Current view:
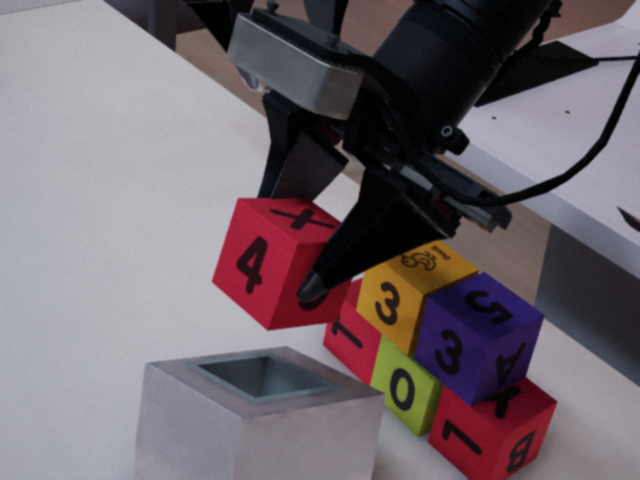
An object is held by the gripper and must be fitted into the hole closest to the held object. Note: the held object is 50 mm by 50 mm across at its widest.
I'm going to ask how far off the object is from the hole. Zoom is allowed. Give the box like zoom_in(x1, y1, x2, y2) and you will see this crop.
zoom_in(80, 100, 390, 410)
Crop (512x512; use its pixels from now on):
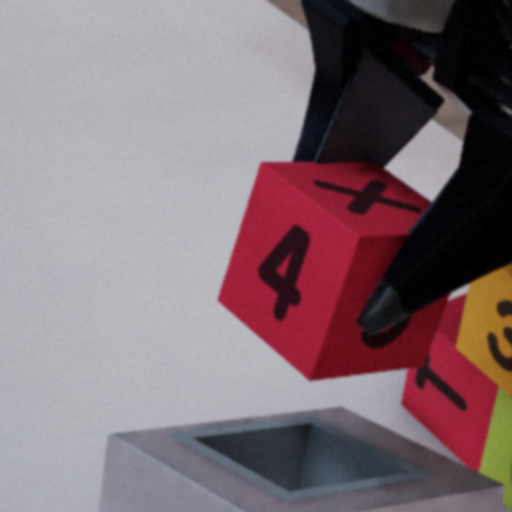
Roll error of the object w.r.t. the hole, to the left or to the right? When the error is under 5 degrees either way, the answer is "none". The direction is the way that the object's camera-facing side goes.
none
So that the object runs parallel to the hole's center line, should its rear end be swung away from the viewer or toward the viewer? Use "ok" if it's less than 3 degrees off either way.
away
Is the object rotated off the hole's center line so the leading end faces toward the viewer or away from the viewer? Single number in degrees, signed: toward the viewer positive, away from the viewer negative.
-11
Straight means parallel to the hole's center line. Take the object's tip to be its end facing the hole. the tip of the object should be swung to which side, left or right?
right
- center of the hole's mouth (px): (300, 455)
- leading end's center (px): (320, 334)
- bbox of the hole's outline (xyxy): [192, 423, 409, 491]
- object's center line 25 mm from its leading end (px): (343, 266)
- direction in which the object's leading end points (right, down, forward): [-0.31, 0.88, 0.35]
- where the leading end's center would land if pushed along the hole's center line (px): (302, 455)
